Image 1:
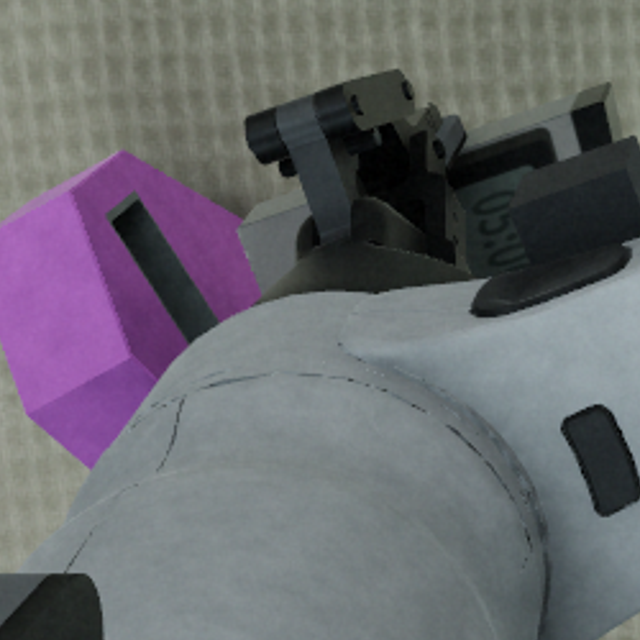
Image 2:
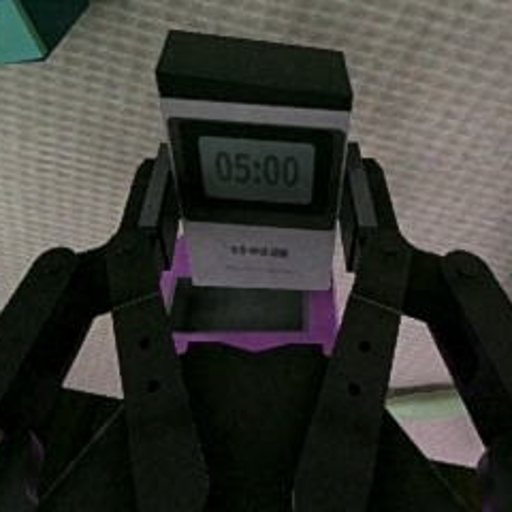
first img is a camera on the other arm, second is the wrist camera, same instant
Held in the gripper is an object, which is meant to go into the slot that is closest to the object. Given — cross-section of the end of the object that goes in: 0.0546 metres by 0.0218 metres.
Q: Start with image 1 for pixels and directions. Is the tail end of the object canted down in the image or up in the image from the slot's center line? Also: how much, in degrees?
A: Down, 12°
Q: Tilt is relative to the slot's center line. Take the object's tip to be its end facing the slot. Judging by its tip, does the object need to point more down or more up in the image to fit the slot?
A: down
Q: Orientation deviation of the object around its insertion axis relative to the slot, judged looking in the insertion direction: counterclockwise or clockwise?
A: counterclockwise
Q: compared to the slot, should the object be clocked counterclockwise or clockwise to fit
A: clockwise
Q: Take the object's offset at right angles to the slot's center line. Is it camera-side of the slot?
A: No.
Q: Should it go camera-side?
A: Yes.
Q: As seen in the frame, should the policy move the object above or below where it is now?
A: Above
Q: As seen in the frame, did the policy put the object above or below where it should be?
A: Below
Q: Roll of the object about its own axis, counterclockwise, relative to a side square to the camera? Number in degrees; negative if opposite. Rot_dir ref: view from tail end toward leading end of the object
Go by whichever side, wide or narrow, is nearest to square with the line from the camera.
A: 15
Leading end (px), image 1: [280, 306]
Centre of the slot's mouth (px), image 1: [183, 301]
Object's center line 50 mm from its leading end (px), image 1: [454, 253]
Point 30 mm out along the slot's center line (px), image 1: [279, 248]
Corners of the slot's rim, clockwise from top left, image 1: [110, 221], [138, 198], [252, 376], [230, 406]
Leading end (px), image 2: [260, 264]
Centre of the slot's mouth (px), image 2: [235, 302]
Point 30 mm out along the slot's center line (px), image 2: [219, 259]
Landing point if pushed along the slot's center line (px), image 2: [269, 291]
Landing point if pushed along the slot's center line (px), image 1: [216, 341]
